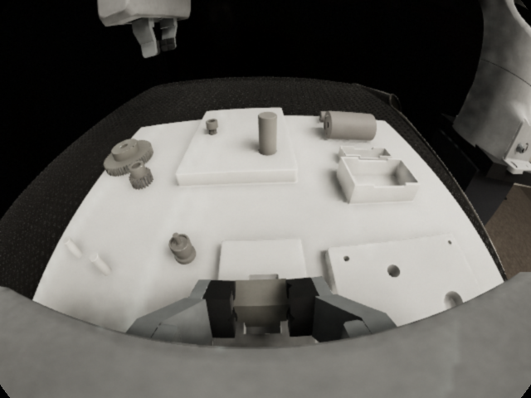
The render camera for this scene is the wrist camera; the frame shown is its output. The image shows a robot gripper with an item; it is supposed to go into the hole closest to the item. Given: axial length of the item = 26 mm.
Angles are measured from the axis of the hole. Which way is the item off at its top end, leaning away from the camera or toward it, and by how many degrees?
Away from the camera, 9°

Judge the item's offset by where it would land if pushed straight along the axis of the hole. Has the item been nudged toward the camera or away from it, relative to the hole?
Away from it
